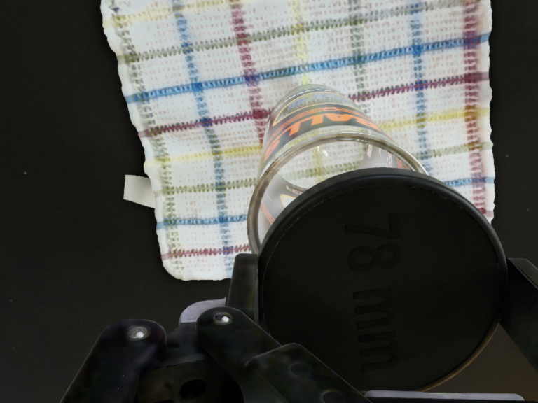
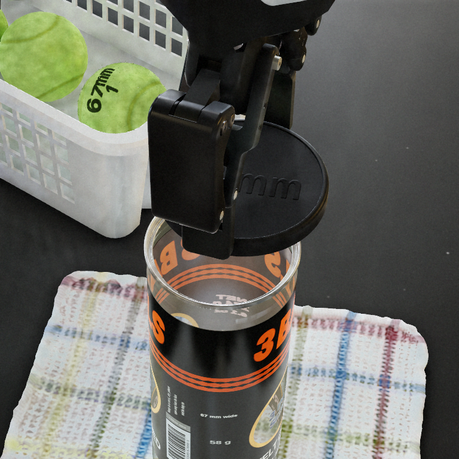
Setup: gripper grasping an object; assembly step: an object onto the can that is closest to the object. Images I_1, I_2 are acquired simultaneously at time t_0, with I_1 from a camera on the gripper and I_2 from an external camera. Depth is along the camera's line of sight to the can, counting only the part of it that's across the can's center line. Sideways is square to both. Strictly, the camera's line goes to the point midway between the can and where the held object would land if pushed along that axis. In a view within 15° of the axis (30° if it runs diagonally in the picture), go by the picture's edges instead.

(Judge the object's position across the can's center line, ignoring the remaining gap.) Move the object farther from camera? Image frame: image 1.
No
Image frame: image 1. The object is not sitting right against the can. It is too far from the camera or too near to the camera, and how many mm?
Too far from the camera, by 8.1 mm.
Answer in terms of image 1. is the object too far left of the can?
no
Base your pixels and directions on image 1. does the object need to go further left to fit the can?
yes
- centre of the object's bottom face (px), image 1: (374, 283)
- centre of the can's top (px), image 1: (343, 228)
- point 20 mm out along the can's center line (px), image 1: (350, 249)
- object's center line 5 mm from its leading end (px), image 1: (377, 291)
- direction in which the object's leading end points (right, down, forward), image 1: [0.02, -0.32, 0.95]
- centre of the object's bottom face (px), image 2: (241, 191)
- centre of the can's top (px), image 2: (222, 244)
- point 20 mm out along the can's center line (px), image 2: (223, 216)
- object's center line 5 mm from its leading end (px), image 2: (242, 184)
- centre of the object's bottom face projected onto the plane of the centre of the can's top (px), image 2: (239, 238)
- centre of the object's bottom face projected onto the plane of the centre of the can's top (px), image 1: (359, 242)
